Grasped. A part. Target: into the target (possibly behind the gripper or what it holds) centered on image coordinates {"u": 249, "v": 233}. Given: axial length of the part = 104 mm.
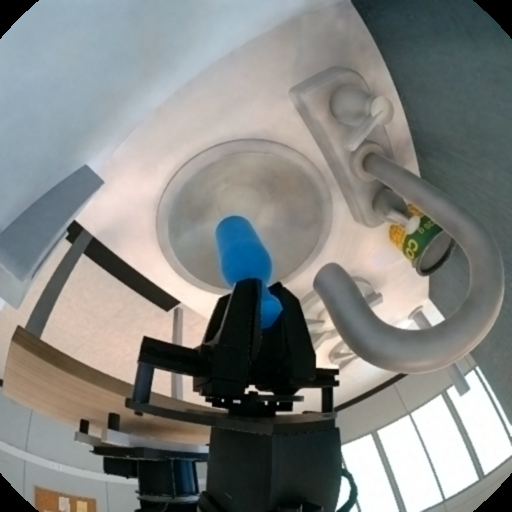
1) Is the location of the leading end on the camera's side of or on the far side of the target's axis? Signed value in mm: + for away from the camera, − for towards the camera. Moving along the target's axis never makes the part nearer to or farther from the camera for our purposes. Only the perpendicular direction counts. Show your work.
Leading end at (234, 233), target at (249, 233)
Gap along the axis ≈ 3.8 mm
Pushed straight in, it lands at (233, 231)
Its miss has a component of 5.7 px towards the camera
Scale that way ≈ 0.98 px/mm
Offset = 5.7 / 0.98 = 5.8 mm
Answer: -5.8
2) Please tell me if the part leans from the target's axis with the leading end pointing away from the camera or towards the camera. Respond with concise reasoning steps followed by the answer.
Leading end at (234, 233)
50 mm back along its center line: (244, 260)
If it were straight, that would be at (242, 273)
The difference has a component of 10.5 px towards the camera
At about 1.15 px/mm, that's 10.5 / 1.15 = 9.1 mm
Its rear end leans asin(9.1 / 50) = 10° that way, so its leading end points away from the camera
Answer: Away
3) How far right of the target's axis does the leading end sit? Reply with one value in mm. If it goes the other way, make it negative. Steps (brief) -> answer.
Leading end at (234, 233), target at (249, 233)
Gap along the axis ≈ 3.8 mm
Pushed straight in, it lands at (233, 231)
Its miss has a component of 14.5 px left
Scale that way ≈ 1.17 px/mm
Offset = 14.5 / 1.17 = 12.4 mm
Answer: -12.4
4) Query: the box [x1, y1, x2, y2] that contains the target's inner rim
[167, 153, 323, 290]
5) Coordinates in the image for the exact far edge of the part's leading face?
(239, 250)
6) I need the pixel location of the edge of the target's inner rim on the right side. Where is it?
(324, 214)
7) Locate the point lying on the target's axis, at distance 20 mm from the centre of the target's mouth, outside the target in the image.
(253, 246)
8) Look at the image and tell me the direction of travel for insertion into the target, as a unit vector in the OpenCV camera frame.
[-0.18, -0.60, 0.78]
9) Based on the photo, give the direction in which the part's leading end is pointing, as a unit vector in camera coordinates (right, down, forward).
[-0.21, -0.44, 0.87]
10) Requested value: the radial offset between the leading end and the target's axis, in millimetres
13.8
